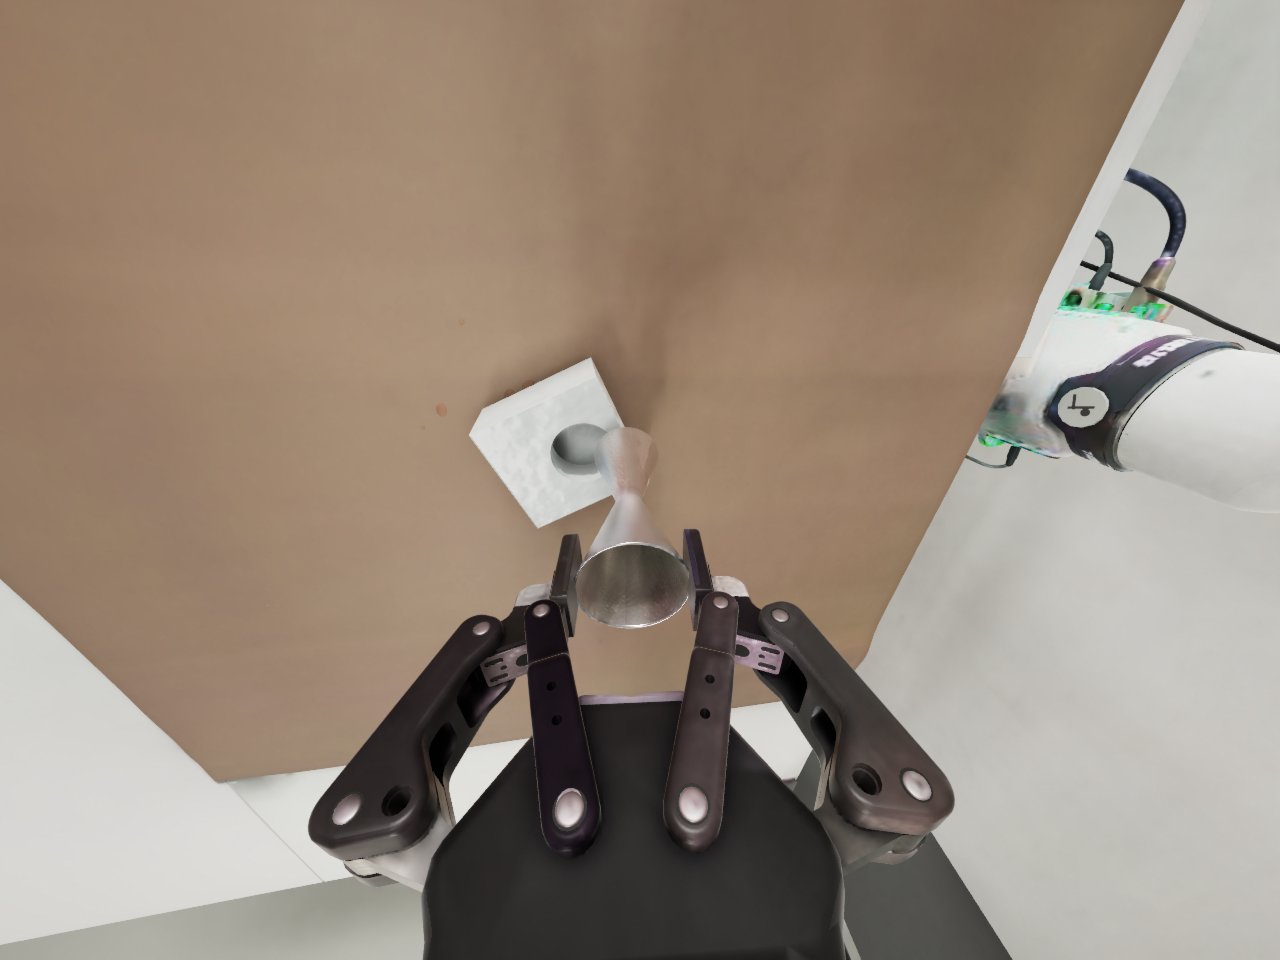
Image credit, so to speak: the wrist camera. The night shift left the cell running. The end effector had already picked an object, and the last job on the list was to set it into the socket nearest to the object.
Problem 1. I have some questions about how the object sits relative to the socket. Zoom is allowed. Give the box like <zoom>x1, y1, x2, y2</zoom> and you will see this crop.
<zoom>520, 410, 770, 660</zoom>
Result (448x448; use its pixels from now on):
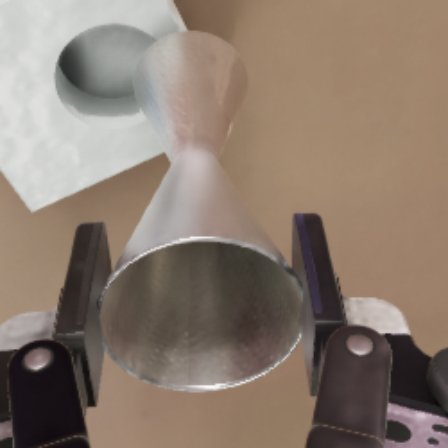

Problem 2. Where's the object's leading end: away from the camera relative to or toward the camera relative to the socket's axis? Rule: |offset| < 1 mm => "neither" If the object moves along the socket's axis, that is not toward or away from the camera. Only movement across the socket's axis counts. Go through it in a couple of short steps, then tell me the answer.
Leading end at [191, 84], socket at [114, 78]
Gap along the axis ≈ 9.2 mm
Pushed straight in, it lands at [187, 73]
Its miss has a component of 9.2 px away from the camera
Scale that way ≈ 2.4 px/mm
Offset = 9.2 / 2.4 = 3.8 mm
Answer: away

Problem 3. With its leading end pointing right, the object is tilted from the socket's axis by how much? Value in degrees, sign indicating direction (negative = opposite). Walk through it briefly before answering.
Leading end at [191, 84]
50 mm back along its center line: [194, 158]
If it were straight, that would be at [213, 156]
The difference has a component of 19.1 px left
At about 3.26 px/mm, that's 19.1 / 3.26 = 5.9 mm
Its back end leans asin(5.9 / 50) = 7° that way, so its leading end points right
Answer: +7

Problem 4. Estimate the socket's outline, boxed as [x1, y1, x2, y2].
[54, 23, 172, 129]

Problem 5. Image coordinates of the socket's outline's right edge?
[171, 67]

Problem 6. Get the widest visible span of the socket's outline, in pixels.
118 px

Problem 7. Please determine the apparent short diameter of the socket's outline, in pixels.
105 px

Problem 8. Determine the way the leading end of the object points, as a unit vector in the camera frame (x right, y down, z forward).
[-0.05, -0.51, 0.86]
